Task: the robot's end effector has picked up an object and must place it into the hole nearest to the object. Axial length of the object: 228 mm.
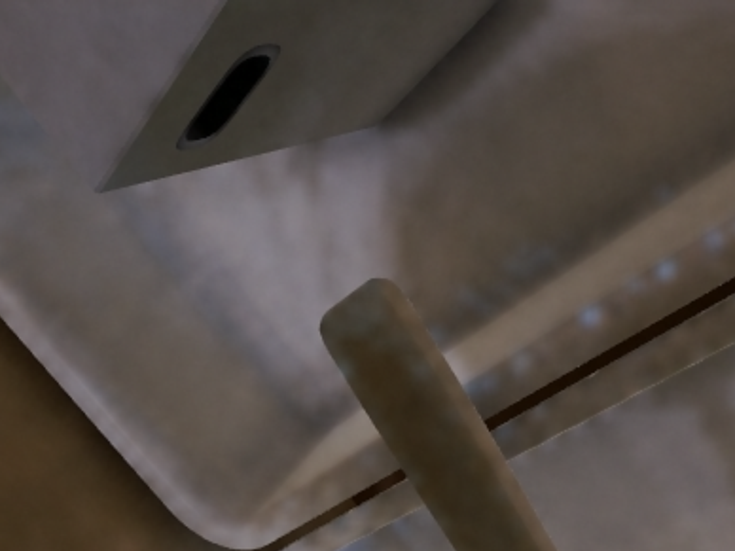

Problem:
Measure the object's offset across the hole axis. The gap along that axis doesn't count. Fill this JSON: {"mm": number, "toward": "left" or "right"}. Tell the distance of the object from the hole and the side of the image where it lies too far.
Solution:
{"mm": 2.5, "toward": "left"}
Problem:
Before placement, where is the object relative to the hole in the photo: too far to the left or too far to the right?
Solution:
It's too far to the left.
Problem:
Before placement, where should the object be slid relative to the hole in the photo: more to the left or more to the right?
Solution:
It should be slid more to the right.
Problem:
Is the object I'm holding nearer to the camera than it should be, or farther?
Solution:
It's nearer than it should be.
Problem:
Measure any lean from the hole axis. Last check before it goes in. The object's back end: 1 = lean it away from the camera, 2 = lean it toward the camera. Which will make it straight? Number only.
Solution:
1
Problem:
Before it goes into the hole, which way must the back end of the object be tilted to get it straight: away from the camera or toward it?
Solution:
The back end must be tilted 2.2° away from the camera.
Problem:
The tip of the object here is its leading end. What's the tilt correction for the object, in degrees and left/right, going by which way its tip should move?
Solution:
5.0° left
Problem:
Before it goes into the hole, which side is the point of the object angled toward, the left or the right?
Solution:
It's angled toward the right.
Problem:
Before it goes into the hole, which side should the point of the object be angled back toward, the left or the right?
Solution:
It should be angled back toward the left.
